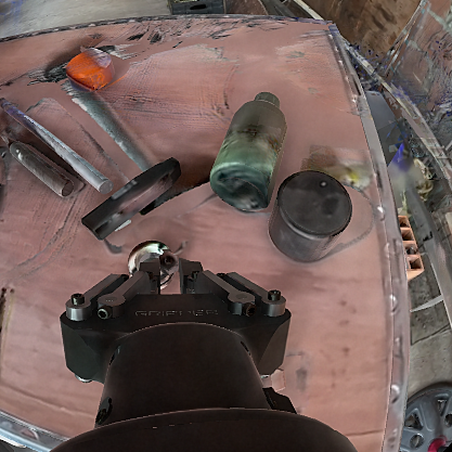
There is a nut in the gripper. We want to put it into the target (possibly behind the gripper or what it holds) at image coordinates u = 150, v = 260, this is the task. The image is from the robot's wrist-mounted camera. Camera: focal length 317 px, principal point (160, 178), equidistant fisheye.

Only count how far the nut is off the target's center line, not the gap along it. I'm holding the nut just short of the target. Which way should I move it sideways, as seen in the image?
Left.
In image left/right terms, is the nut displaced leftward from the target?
No
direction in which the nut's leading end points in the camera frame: [0.00, 0.66, 0.75]
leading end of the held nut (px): (168, 266)
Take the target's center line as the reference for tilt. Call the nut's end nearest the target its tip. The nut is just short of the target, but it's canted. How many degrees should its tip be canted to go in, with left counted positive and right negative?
-8°
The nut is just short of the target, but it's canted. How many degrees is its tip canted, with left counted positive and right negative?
+8°
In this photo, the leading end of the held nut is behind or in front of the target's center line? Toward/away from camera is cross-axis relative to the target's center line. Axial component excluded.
in front
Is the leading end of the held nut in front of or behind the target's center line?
in front
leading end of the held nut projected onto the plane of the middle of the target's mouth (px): (170, 273)
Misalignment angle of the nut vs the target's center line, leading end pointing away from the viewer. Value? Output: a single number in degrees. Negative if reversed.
-2
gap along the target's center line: 17.2 mm
